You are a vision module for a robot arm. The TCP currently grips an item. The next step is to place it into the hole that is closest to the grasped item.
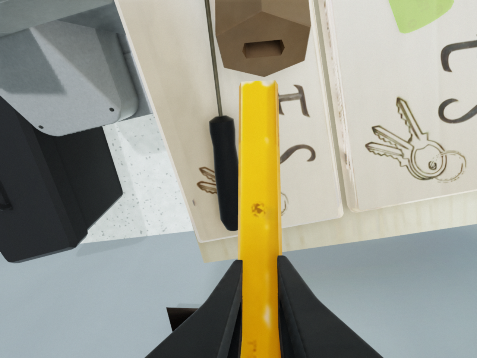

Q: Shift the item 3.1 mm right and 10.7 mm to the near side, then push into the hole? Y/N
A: No. That move goes the wrong way. Tilt the item's back end 2.1° right, pivoting on its leading end. Shift the item 3.1 mm right and 10.7 mm to the far side. Then slide it straight in.

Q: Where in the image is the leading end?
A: (258, 85)

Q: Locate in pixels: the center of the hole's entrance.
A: (263, 49)

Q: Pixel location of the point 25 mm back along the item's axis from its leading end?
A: (258, 140)

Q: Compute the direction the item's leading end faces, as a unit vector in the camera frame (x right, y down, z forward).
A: [0.01, -0.98, 0.21]

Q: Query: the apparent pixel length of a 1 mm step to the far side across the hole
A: 1.3

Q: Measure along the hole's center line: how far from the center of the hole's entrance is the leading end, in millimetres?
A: 25.6 mm

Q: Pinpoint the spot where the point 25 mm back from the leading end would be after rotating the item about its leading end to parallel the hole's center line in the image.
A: (261, 140)

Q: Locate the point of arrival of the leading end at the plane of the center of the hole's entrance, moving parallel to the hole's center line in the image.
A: (255, 34)

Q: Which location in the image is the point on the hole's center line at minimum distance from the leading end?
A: (265, 97)

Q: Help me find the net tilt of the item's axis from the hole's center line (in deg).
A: 2.2
